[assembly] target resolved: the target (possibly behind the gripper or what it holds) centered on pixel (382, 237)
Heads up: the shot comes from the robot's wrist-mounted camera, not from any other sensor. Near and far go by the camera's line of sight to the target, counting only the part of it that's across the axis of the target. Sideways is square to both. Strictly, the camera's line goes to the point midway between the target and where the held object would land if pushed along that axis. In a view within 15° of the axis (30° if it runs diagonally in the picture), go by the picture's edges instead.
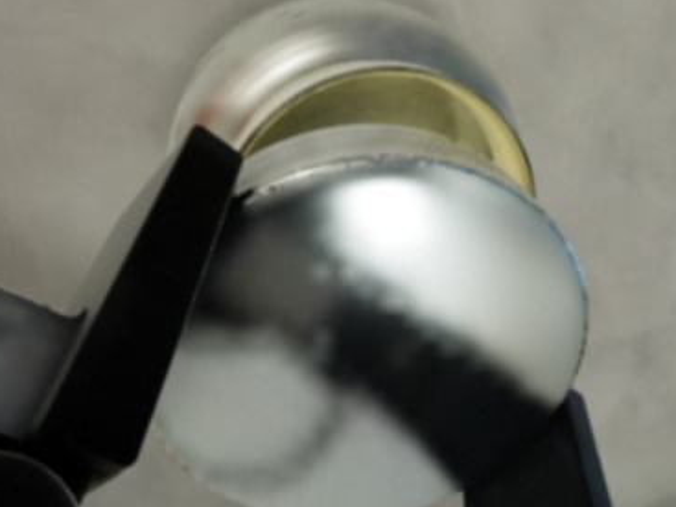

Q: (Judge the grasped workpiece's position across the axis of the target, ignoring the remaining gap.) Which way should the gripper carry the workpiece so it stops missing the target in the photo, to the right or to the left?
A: It should carry it to the right.
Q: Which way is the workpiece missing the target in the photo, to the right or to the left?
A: It's missing it to the left.
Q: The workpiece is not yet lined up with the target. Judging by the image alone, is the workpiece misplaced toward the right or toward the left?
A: Toward the left
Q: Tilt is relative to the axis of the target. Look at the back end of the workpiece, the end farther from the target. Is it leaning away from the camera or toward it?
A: Away
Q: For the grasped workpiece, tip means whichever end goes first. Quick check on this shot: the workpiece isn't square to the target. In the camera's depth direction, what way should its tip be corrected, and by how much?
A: Away from the camera, 2°
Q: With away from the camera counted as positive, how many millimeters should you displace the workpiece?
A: -4 mm
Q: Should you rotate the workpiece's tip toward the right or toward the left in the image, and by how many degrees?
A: Toward the left, 5°
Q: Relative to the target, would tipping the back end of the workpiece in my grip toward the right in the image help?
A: Yes
